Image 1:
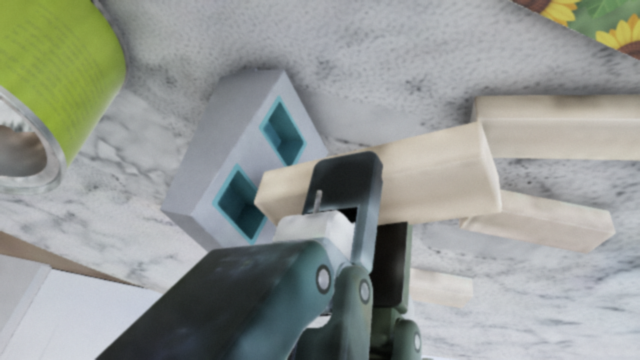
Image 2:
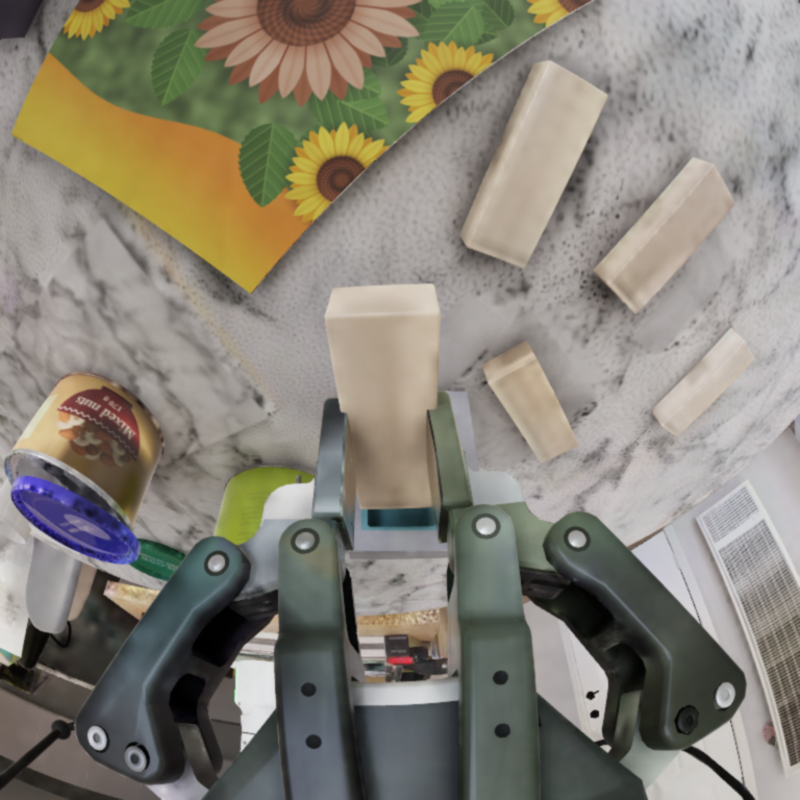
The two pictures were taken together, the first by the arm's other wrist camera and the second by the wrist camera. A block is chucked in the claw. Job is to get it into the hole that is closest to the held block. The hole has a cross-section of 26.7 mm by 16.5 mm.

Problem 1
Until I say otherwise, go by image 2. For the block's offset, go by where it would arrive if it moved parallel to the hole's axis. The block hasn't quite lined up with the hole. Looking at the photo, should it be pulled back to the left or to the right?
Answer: It should be pulled back to the right.

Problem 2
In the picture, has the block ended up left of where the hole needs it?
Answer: Yes

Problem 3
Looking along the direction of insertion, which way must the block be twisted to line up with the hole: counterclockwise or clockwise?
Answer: counterclockwise

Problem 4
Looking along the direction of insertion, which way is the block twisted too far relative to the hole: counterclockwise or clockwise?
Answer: clockwise

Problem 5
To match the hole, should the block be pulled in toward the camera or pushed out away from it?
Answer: Pushed out

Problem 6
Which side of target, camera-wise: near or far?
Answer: Near.

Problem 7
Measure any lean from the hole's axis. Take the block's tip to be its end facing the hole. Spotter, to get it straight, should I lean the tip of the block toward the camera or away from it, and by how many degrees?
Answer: Away from the camera, 12°

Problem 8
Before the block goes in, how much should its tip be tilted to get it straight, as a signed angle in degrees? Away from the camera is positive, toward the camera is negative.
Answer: +12°

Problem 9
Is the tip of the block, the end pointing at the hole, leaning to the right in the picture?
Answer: Yes

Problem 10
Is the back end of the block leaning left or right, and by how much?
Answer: Left, 11°

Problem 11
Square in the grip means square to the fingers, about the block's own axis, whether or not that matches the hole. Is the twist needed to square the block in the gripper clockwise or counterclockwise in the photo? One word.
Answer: counterclockwise

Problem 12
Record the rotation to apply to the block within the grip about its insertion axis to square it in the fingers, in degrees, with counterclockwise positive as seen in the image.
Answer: +2°

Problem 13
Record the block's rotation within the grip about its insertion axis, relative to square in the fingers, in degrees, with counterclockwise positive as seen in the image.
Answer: -2°
